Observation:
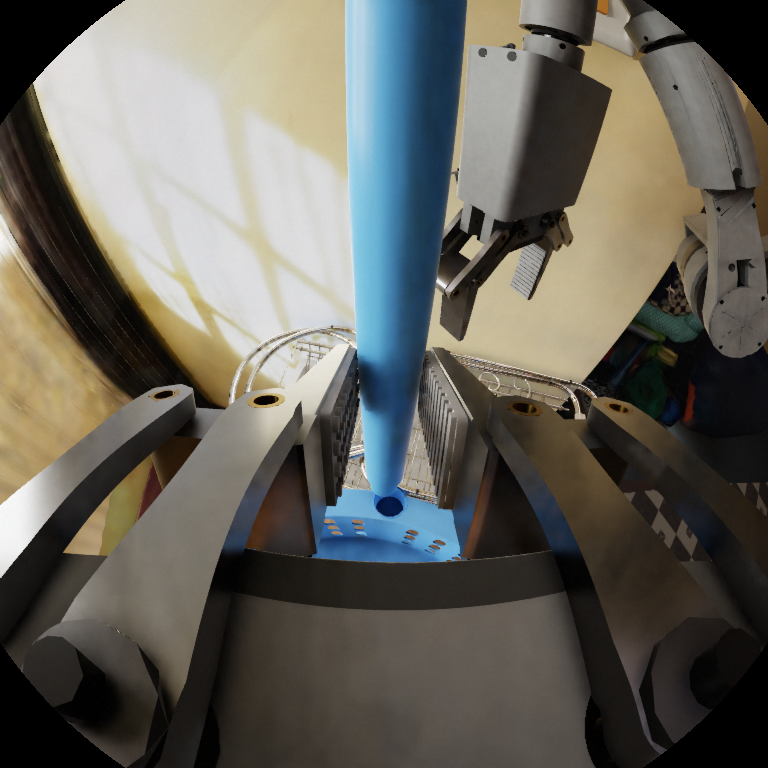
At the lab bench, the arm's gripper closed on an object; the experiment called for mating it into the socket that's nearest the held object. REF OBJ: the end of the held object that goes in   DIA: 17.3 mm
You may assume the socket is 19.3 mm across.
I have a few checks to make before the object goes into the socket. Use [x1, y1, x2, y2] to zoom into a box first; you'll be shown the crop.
[320, 430, 440, 550]
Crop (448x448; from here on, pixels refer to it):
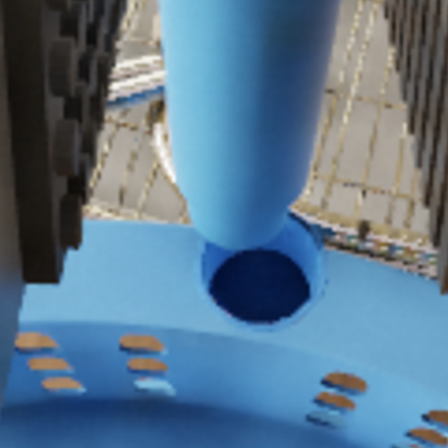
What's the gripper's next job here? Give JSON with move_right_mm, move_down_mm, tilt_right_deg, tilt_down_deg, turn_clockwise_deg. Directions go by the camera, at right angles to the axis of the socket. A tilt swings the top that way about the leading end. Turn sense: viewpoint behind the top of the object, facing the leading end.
{"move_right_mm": 3.7, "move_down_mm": 10.5, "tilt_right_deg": -1, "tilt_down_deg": 5, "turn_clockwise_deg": 0}
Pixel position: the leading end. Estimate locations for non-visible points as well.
[239, 203]
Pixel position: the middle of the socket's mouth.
[261, 267]
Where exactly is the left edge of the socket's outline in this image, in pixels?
[202, 267]
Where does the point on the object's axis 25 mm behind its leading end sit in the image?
[242, 145]
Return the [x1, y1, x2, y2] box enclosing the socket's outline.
[203, 212, 319, 323]
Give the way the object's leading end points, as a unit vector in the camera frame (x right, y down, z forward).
[-0.02, 0.62, 0.78]
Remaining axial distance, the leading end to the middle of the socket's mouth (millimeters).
Can't tell exactly when looking along the axis: probably 0 to 19 mm. A look from the side would help.
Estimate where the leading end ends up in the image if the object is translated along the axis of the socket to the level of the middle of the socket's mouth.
[239, 208]
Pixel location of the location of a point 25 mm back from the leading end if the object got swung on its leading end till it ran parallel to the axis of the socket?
[238, 158]
